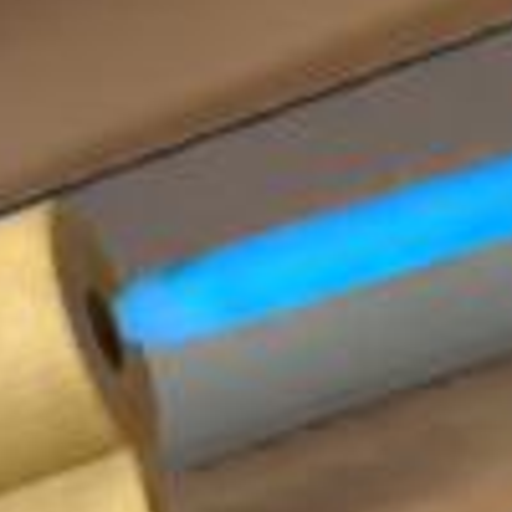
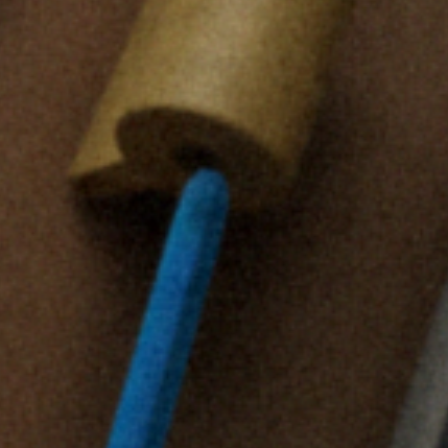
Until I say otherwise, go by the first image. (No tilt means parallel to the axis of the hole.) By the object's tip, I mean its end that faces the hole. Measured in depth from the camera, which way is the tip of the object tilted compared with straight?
Toward the camera
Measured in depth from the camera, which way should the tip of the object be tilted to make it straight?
Away from the camera
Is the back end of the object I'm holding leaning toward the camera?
No.
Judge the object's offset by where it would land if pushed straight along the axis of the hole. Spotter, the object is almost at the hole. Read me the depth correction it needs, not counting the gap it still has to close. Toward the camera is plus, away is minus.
+2 mm
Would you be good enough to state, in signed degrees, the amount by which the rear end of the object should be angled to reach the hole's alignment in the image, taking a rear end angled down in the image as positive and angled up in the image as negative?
-2°
